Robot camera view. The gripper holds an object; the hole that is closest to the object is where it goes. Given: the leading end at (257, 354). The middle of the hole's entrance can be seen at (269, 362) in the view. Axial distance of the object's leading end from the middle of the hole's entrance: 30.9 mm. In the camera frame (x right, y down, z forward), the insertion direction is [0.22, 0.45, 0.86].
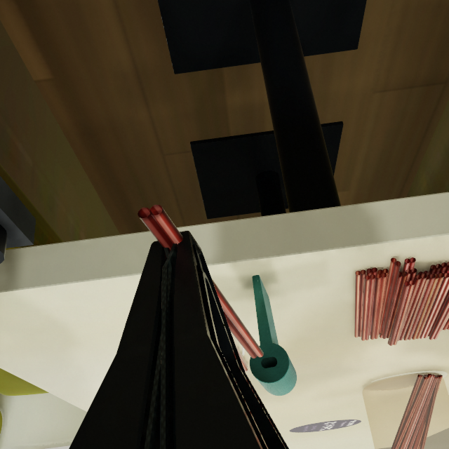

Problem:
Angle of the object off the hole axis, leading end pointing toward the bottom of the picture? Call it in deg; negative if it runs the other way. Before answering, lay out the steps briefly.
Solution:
Leading end at (257, 354)
50 mm back along its center line: (231, 319)
If it were straight, that would be at (233, 321)
The difference has a component of 1.9 px toward the top of the picture
At about 2.73 px/mm, that's 1.9 / 2.73 = 0.7 mm
Its back end leans asin(0.7 / 50) = 1° that way, so its leading end points toward the bottom of the picture
Answer: +1
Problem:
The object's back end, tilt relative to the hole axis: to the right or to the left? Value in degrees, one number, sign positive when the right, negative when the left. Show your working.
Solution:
Leading end at (257, 354)
50 mm back along its center line: (231, 319)
If it were straight, that would be at (233, 321)
The difference has a component of 2.6 px to the left
At about 2.75 px/mm, that's 2.6 / 2.75 = 0.9 mm
Its back end leans asin(0.9 / 50) = 1° that way, so its leading end points to the right
Answer: -1
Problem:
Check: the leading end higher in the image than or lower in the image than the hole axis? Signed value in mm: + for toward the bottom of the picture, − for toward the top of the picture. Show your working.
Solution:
Leading end at (257, 354), hole at (269, 362)
Gap along the axis ≈ 30.9 mm
Pushed straight in, it lands at (267, 369)
Its miss has a component of 6.8 px toward the bottom of the picture
Scale that way ≈ 2.06 px/mm
Offset = 6.8 / 2.06 = 3.3 mm
Answer: +3.3
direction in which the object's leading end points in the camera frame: [0.24, 0.46, 0.85]
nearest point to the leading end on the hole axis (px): (258, 347)
